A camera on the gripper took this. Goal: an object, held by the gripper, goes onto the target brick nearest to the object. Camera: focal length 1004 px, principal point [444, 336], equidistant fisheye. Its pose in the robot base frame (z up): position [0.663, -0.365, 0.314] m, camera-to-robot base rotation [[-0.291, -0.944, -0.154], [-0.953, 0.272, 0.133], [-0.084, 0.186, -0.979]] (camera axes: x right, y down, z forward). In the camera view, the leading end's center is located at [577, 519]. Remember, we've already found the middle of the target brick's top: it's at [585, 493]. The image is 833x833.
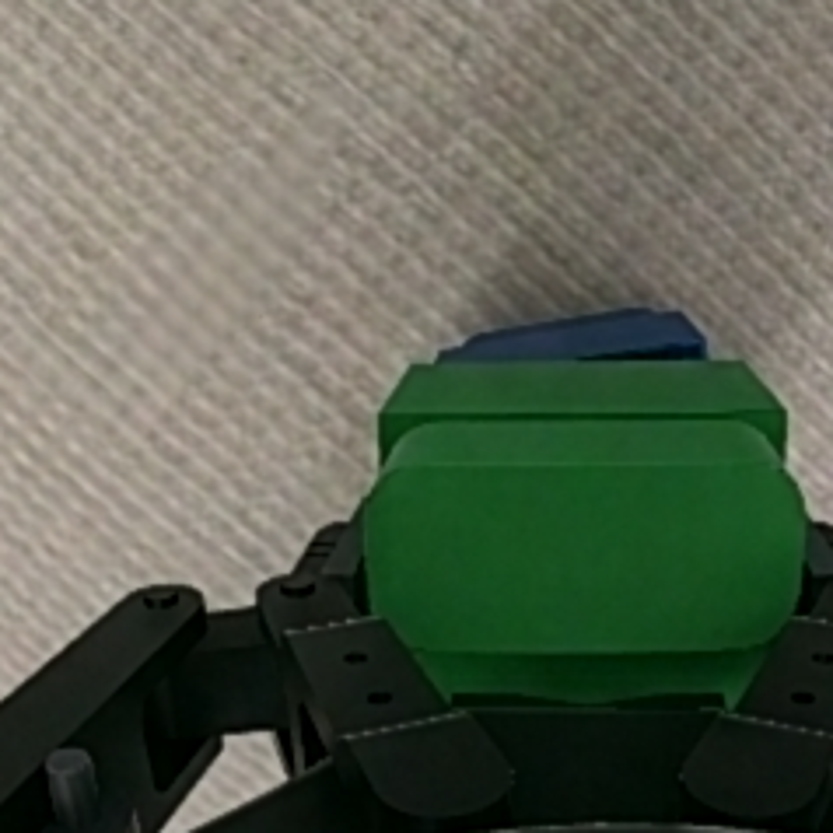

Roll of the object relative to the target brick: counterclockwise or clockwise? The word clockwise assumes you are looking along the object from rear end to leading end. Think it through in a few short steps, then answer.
Across its leading end, its midline runs from [416, 518] to [737, 517]
Matched to the target brick, that would run from [418, 541] to [737, 494]
So it's rolled about 9° clockwise
=> clockwise
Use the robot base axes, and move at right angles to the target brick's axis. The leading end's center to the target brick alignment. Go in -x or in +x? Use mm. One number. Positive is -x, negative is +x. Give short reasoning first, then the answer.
Move right ≈ 2.5 mm, along [-0.13, -0.99, 0.00]
Move away from the camera ≈ 6.4 mm, along [-0.99, 0.13, 0.00]
x: 2.5 × -0.13 + 6.4 × -0.99 = -6.7 mm
=> 6.7
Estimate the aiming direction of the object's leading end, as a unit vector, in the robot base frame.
[-0.01, -0.02, -1.00]
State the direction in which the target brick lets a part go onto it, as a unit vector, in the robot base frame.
[0.00, 0.00, -1.00]
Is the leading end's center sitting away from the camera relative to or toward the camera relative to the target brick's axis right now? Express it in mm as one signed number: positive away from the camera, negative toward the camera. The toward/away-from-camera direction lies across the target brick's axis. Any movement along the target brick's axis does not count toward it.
-6.4
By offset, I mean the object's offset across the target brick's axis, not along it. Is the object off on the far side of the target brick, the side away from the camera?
No
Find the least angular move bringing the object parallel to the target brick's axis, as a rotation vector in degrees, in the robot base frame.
[1, 0, 0]
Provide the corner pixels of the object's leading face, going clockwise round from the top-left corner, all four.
[409, 362], [744, 359], [726, 658], [422, 658]
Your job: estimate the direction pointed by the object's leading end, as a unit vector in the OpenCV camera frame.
[0.11, -0.19, 0.98]
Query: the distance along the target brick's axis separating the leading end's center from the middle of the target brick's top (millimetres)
31.9
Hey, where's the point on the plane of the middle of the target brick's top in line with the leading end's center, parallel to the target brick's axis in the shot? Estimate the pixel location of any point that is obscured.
[571, 468]
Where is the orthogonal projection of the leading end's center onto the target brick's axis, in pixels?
[593, 548]
